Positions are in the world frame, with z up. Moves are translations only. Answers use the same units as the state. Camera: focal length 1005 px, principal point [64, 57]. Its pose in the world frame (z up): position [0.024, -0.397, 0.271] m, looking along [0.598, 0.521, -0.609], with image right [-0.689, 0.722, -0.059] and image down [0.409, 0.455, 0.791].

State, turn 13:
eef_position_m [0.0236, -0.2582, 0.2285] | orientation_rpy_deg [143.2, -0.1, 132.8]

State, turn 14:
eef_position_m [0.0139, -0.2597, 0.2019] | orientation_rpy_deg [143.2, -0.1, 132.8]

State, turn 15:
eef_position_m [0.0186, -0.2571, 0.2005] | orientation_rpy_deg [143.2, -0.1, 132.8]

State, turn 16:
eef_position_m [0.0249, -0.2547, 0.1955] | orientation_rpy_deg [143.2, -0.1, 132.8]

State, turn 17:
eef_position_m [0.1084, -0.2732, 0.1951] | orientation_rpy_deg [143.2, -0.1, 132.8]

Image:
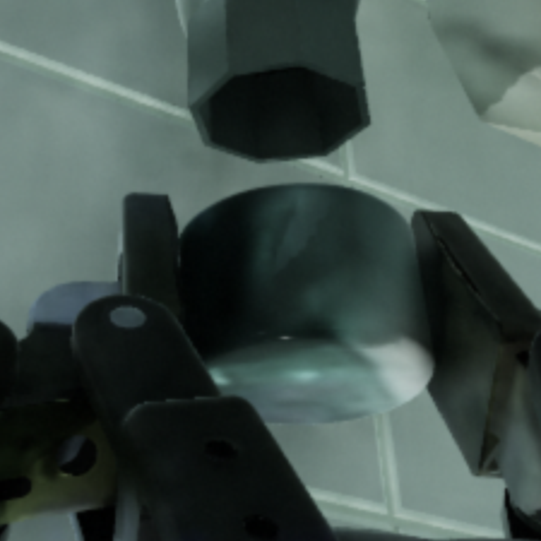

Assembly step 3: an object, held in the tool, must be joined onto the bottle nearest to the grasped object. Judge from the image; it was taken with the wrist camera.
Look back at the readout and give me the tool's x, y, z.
[0.1084, -0.2732, 0.1951]

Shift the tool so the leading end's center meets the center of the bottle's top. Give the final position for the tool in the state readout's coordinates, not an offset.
[0.1098, -0.2711, 0.1706]

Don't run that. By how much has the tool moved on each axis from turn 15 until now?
[0.0898, -0.0161, -0.0054]

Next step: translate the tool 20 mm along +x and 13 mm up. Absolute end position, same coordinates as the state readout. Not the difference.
[0.1284, -0.2732, 0.2081]
